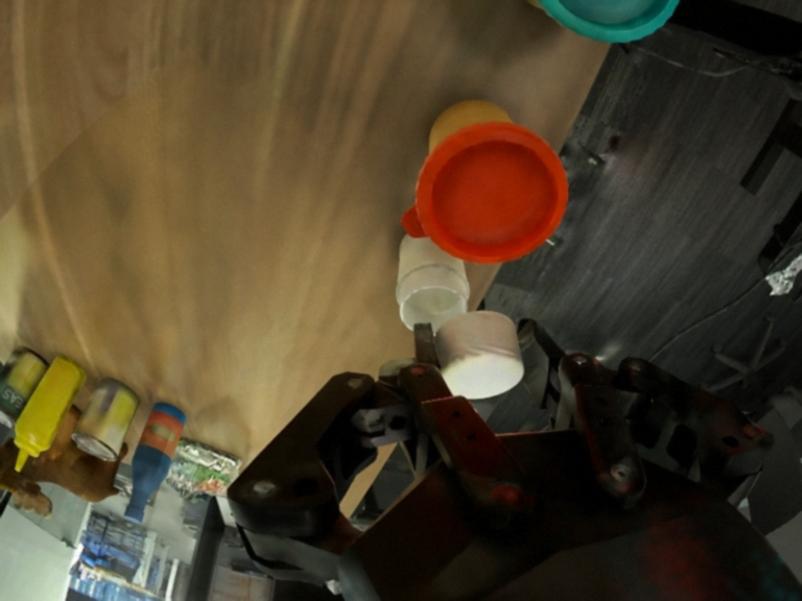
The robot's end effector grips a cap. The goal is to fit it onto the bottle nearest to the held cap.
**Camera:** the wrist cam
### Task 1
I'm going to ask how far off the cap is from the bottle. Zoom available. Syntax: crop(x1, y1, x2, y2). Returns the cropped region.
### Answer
crop(390, 220, 630, 460)
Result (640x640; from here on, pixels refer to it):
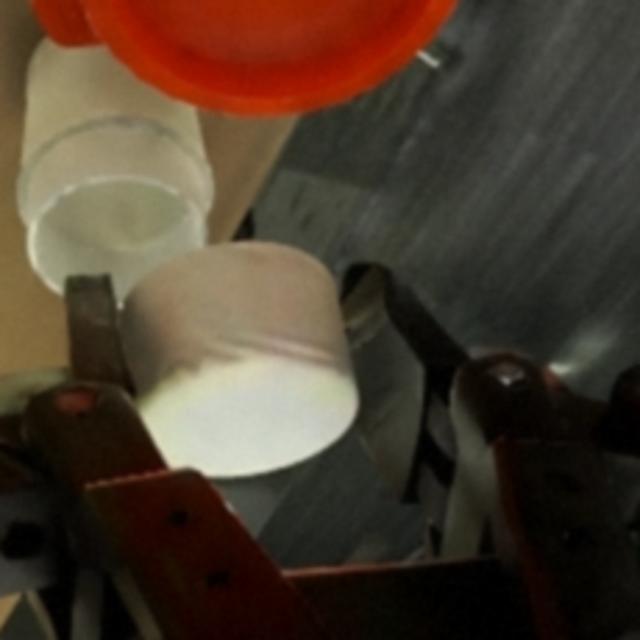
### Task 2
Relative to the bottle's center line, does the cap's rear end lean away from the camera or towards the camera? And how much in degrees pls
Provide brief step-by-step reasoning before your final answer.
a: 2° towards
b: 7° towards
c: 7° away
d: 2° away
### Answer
If it were straight, the cap would be seen about 48° from end-on
It's seen about 55° from end-on
Its rear end leans 55 - 48 = 7° away from the camera, so its leading end points towards the camera
So: c
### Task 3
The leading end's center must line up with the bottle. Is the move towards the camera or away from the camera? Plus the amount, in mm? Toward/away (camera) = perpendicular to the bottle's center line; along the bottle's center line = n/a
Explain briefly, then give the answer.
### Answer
Leading end at (228, 311), bottle at (118, 246)
Gap along the axis ≈ 17.7 mm
Pushed straight on, it lands at (217, 230)
Its miss has a component of 6.7 px towards the camera
Scale that way ≈ 4.51 px/mm
Offset = 6.7 / 4.51 = 1.5 mm
So: away, 1.5 mm
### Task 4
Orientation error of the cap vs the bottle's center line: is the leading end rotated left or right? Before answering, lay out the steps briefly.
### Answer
Leading end at (228, 311)
20 mm back along its center line: (247, 427)
If it were straight, that would be at (241, 417)
The difference has a component of 5.7 px right
At about 7.22 px/mm, that's 5.7 / 7.22 = 0.8 mm
Its rear end leans asin(0.8 / 20) = 2° that way, so its leading end points left
So: left
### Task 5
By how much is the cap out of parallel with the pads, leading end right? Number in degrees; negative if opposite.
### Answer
-1
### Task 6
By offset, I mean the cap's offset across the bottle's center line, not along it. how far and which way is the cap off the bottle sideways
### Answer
16.2 mm right
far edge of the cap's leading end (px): (228, 370)
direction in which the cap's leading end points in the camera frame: [-0.03, -0.76, 0.65]
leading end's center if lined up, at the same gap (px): (121, 327)
